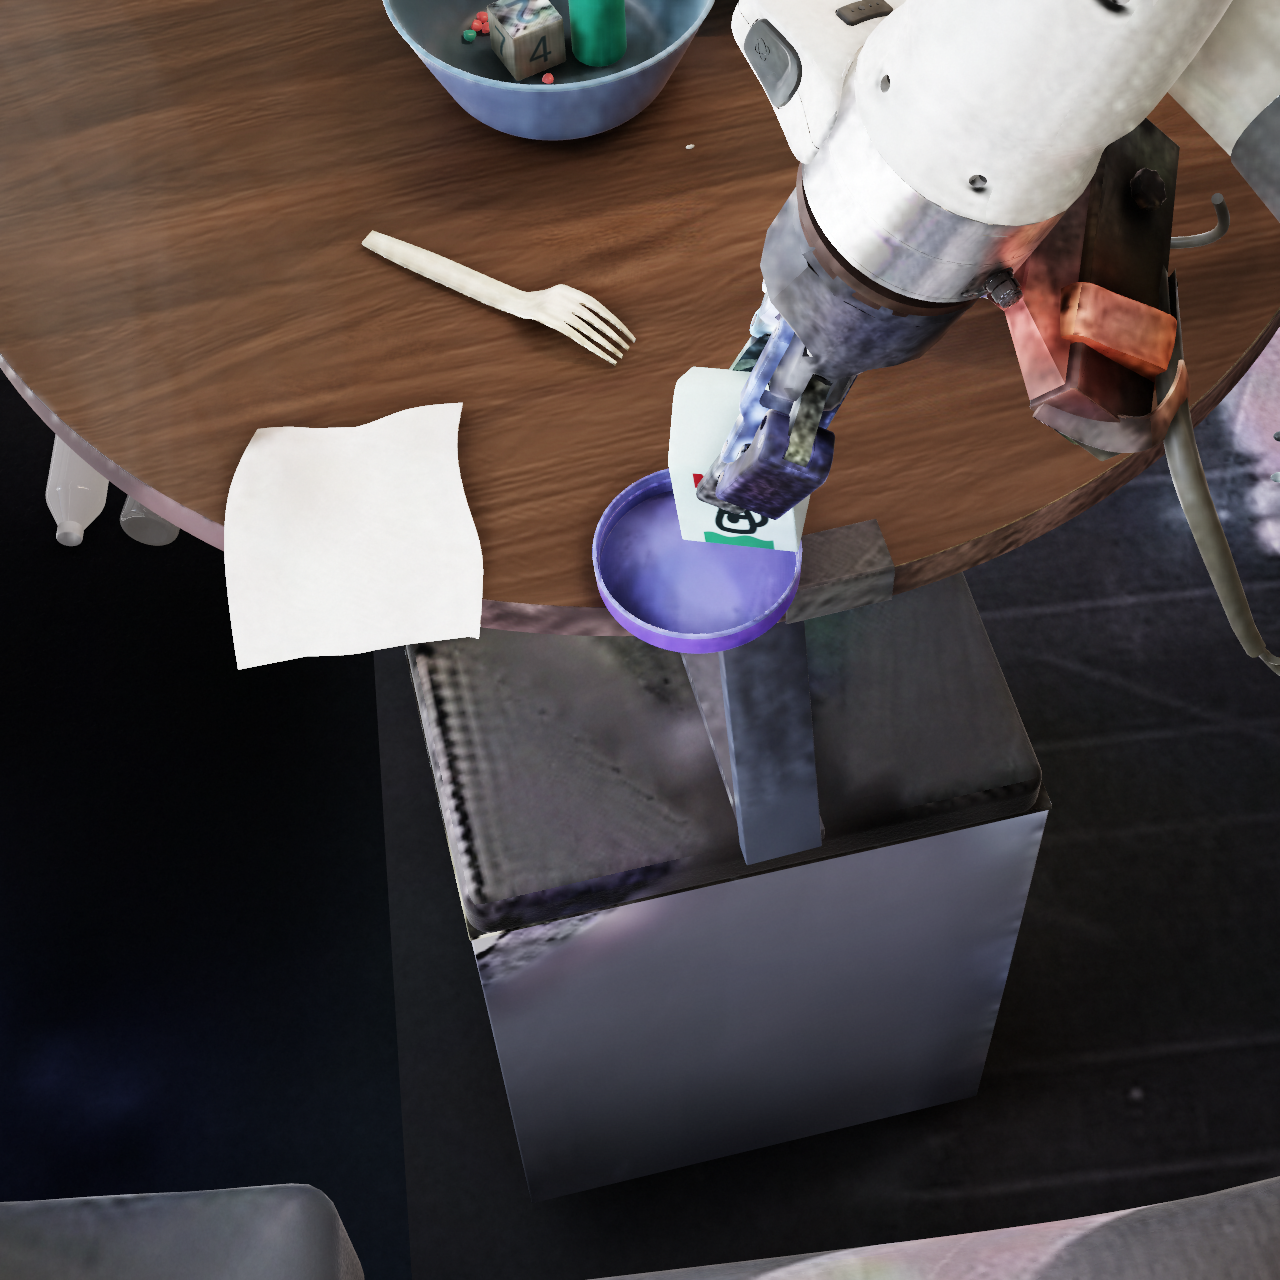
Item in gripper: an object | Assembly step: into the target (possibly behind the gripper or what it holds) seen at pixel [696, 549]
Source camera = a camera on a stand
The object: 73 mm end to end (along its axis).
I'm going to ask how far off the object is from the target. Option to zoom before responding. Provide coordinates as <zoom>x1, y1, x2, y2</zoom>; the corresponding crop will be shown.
<zoom>560, 320, 1110, 870</zoom>
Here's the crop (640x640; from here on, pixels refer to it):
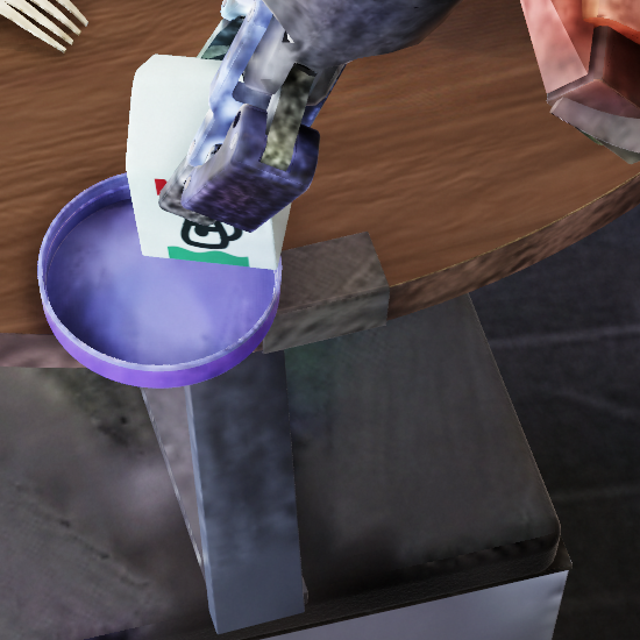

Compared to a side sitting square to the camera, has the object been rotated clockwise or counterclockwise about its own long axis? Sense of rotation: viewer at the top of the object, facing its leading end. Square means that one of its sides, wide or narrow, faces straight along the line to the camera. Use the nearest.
clockwise

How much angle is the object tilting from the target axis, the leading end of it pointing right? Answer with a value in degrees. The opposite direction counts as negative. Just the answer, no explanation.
6

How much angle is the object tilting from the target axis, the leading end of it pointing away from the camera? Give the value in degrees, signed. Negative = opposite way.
0

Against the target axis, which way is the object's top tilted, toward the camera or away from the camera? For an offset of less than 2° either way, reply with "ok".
ok

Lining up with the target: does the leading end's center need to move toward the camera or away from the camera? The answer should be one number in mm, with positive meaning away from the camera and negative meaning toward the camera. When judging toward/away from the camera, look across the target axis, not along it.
1
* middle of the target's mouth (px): (159, 267)
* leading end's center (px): (222, 207)
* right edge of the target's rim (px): (278, 266)
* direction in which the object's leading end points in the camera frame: [0.13, 0.53, 0.84]

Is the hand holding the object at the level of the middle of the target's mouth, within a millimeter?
no
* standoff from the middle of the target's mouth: 39 mm
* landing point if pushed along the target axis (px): (221, 268)
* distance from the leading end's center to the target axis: 24 mm
